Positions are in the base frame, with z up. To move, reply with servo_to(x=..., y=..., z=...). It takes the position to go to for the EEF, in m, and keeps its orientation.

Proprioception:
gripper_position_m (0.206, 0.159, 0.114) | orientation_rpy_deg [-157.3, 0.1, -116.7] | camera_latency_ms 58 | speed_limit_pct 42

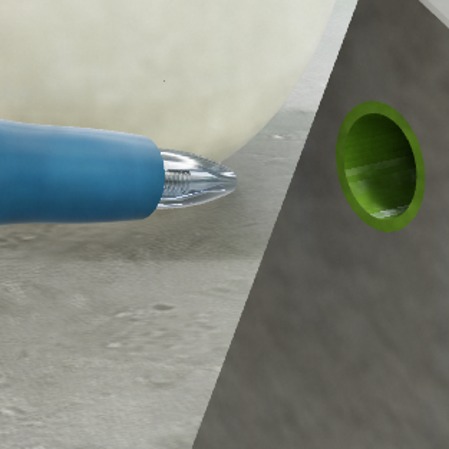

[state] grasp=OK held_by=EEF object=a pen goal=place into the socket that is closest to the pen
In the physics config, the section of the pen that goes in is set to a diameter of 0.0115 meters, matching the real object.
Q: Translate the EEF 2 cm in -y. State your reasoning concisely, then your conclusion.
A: Now at (0.206, 0.159, 0.114)
Move by (0.000, -0.020, 0.000)
x: 0.206 + 0.000 = 0.206
y: 0.159 - 0.020 = 0.139
z: 0.114 + 0.000 = 0.114
So: servo_to(x=0.206, y=0.139, z=0.114)
